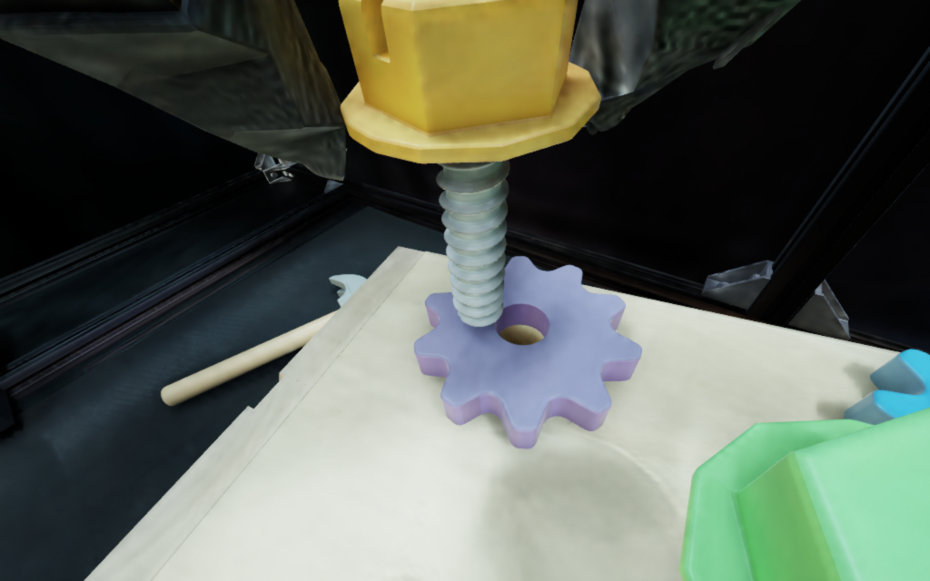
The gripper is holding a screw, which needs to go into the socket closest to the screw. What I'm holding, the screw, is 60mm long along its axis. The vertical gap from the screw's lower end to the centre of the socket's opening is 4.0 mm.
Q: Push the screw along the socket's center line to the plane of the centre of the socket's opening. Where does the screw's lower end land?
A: (481, 320)

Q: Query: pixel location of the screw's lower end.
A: (480, 309)

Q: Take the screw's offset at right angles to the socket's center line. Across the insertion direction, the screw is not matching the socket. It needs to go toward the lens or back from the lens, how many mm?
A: Toward the lens, 0.8 mm.

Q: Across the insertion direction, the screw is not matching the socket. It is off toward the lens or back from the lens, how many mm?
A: Back from the lens, 0.8 mm.

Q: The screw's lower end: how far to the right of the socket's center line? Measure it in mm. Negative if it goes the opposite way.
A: -10.0

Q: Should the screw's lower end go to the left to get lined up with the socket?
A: no

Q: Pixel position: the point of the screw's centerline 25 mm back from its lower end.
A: (477, 229)

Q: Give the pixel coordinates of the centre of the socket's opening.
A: (521, 322)

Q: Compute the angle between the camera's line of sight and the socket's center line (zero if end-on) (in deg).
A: 41

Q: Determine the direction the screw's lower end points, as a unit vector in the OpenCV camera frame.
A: [0.06, 0.65, 0.76]

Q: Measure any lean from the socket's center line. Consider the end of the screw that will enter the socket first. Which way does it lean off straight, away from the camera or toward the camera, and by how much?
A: Away from the camera, 5°

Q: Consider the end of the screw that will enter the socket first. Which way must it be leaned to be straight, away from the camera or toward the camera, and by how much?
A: Toward the camera, 5°

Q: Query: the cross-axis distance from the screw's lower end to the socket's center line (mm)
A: 10.1
